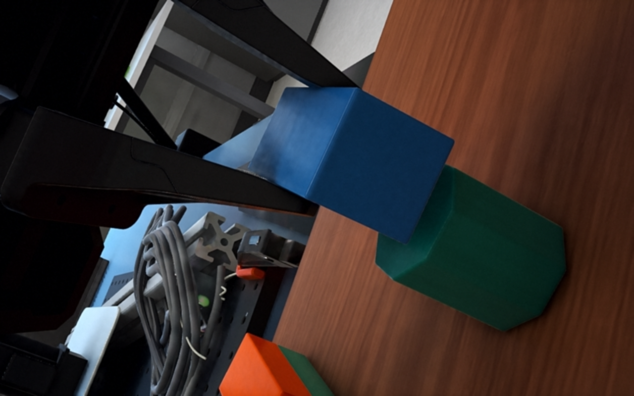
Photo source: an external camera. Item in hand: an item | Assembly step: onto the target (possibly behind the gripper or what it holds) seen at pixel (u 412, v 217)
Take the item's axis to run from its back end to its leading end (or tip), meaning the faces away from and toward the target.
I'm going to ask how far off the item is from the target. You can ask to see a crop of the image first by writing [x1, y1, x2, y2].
[210, 40, 530, 360]
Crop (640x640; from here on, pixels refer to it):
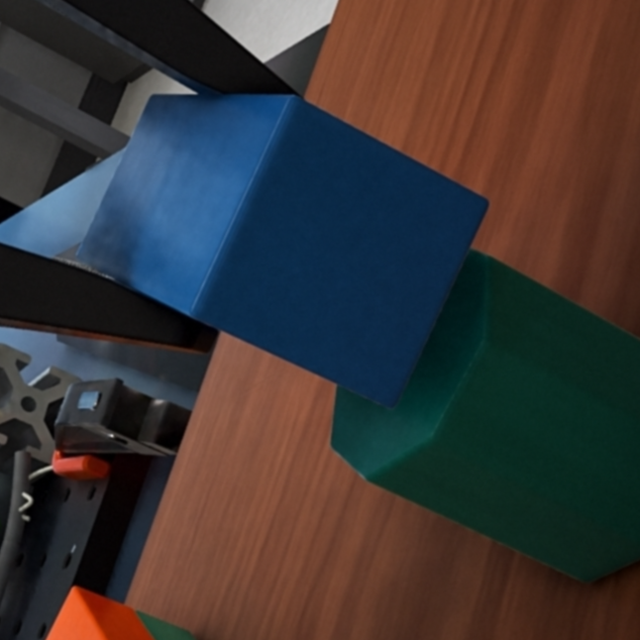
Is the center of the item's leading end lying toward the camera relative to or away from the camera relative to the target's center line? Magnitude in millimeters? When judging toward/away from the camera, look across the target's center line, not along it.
away, 4.0 mm
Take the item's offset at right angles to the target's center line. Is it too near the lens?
No
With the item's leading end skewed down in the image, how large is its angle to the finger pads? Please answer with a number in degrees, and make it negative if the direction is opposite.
0.5
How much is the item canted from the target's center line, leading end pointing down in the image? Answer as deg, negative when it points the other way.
-1.2
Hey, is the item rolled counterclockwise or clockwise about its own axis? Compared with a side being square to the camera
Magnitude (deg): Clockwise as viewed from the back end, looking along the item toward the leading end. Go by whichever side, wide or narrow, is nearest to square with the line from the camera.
counterclockwise, 4.0 degrees
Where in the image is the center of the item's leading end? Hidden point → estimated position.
[347, 277]
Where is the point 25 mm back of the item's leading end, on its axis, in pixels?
[194, 201]
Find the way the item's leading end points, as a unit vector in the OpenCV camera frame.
[0.85, 0.40, 0.35]
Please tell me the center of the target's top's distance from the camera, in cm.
20.3 cm
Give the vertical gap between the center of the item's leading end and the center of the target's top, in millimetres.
11.5 mm
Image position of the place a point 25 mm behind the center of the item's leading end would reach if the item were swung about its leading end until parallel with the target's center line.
[195, 197]
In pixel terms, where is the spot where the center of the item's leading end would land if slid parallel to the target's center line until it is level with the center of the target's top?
[412, 311]
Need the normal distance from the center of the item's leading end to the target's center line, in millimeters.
7.3 mm
